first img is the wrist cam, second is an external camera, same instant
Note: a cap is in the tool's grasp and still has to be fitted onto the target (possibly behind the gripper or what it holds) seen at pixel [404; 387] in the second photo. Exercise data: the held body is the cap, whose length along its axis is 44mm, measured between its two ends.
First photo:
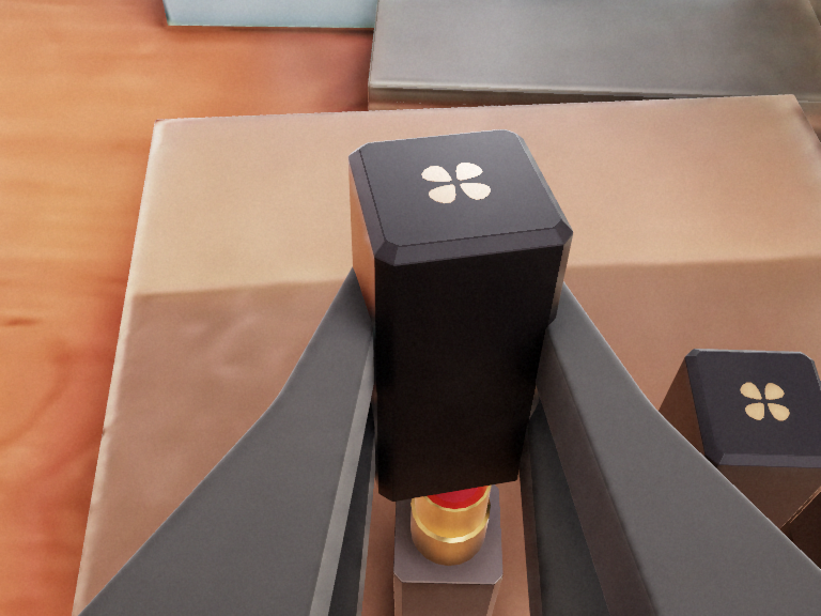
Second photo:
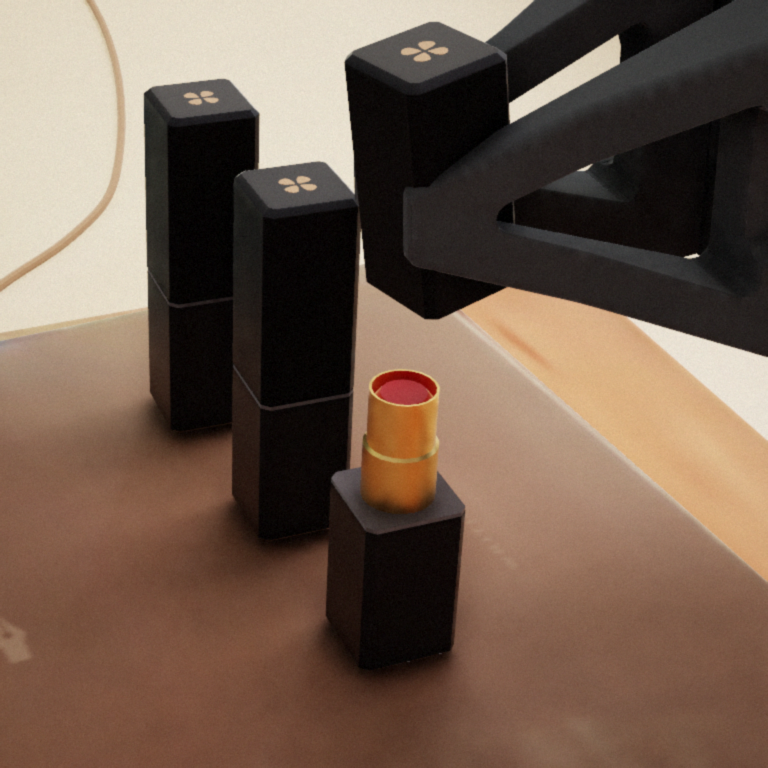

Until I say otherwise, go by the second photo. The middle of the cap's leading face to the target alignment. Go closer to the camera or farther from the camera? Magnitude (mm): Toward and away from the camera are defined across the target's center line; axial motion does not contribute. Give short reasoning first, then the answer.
The second photo: lower end at [441, 278], target at [404, 387]
The first photo: lower end at [438, 430], target at [453, 475]
Let g be the gap along the axis, d the offset away from the second photo's camera, and s the offset to the right in the second photo
s ≈ 5.5 mm
In the second photo it looks 19.7 mm out along the axis: 0.85 g + 0.52 d = 19.7
In the first photo it looks -3.0 mm across the axis (right is positive): 0.94 d - 0.34 s = -3.0
Solving: g = 23.9 mm, d = -1.2 mm
Answer: 1.2 mm farther

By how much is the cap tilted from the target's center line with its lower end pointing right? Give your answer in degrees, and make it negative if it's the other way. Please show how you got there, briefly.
Lower end at [441, 278]
30 mm back along its center line: [430, 126]
If it were straight, that would be at [452, 123]
The difference has a component of 22.3 px left
At about 5.9 px/mm, that's 22.3 / 5.9 = 3.8 mm
Its rear end leans asin(3.8 / 30) = 7° that way, so its lower end points right
Answer: 7

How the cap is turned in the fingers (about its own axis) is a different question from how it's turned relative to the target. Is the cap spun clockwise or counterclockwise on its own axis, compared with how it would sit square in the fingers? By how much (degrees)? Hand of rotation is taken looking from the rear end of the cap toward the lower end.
13 degrees counterclockwise

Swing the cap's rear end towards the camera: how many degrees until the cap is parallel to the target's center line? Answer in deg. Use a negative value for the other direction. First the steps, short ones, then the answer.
If it were straight, the cap would be seen about 62° from end-on
It's seen about 59° from end-on
Its rear end leans 62 - 59 = 3° closer to the camera, so its lower end points farther from the camera
Answer: -3
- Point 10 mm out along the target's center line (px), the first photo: [456, 448]
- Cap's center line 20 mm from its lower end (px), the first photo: [444, 335]
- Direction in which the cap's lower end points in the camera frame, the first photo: [-0.02, 0.71, 0.71]
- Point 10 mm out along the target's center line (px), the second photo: [407, 340]
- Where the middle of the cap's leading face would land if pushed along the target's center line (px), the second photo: [433, 392]
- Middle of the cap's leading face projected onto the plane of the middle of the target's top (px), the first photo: [433, 499]

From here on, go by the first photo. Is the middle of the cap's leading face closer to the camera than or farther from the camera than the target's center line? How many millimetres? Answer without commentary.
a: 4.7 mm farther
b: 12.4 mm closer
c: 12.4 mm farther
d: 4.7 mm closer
d

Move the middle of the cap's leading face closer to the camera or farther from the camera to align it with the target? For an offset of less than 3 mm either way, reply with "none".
Farther
